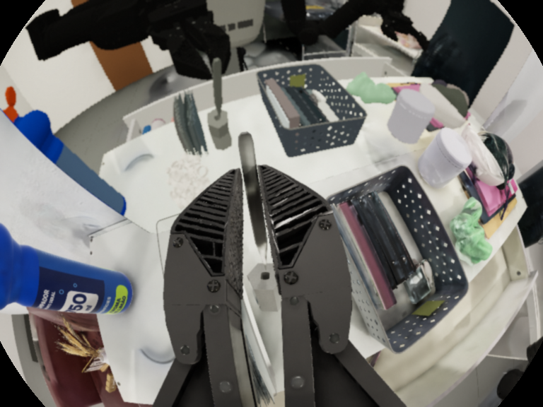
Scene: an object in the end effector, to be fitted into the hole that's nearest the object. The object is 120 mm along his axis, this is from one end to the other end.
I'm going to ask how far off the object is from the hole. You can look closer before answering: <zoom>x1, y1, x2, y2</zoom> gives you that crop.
<zoom>230, 230, 330, 330</zoom>
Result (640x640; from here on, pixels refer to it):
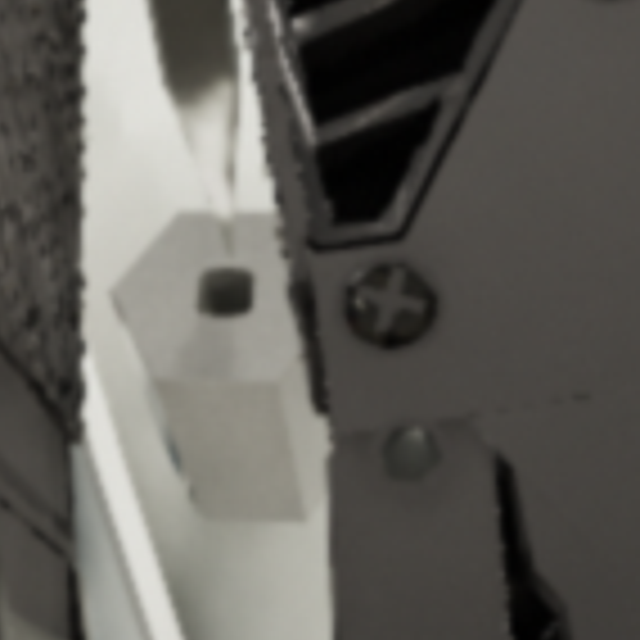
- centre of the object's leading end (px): (230, 238)
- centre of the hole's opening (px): (225, 292)
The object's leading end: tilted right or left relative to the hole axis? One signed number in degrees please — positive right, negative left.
-1
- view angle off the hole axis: 35°
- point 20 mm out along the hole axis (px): (206, 208)
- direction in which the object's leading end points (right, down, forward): [0.08, 0.79, 0.61]
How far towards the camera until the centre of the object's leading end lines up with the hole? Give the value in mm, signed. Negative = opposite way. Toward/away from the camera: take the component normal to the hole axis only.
2.4
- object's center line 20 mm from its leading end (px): (214, 149)
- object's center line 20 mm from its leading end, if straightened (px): (211, 146)
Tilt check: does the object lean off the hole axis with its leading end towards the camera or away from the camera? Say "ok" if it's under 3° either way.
ok
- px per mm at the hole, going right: 7.0
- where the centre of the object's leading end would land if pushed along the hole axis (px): (238, 275)
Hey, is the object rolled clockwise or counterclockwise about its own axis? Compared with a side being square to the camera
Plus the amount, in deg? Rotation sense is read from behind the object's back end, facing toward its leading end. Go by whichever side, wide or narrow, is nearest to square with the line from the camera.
Hard to tell from this view: probably between 24° clockwise and 5° counterclockwise. A closer look or another angle would help.
